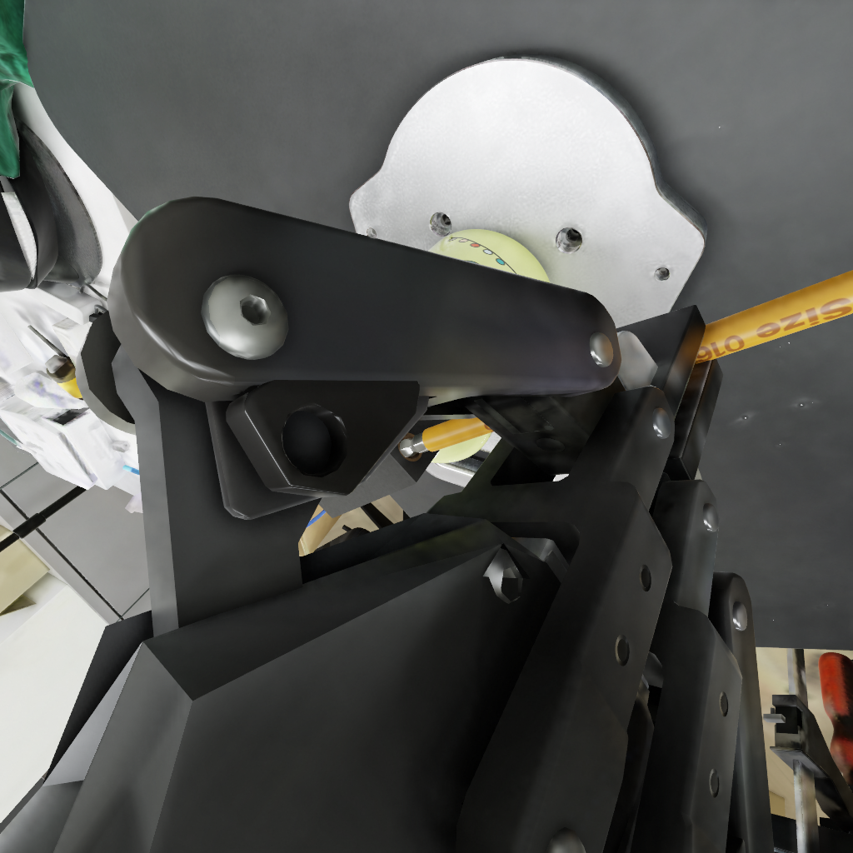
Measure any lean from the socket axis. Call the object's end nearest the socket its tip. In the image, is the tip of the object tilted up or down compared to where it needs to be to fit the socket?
up
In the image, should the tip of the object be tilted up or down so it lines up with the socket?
down
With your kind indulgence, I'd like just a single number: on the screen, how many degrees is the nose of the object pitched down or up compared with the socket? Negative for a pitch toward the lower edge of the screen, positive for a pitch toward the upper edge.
+6°
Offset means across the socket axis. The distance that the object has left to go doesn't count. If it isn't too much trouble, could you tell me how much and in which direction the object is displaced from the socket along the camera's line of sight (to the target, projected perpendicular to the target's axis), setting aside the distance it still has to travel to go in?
3.8 mm toward the camera
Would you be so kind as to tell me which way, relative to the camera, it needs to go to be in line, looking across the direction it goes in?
Away from the camera
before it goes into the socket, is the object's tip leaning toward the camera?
yes
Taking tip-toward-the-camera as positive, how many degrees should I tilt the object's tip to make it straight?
-9 degrees
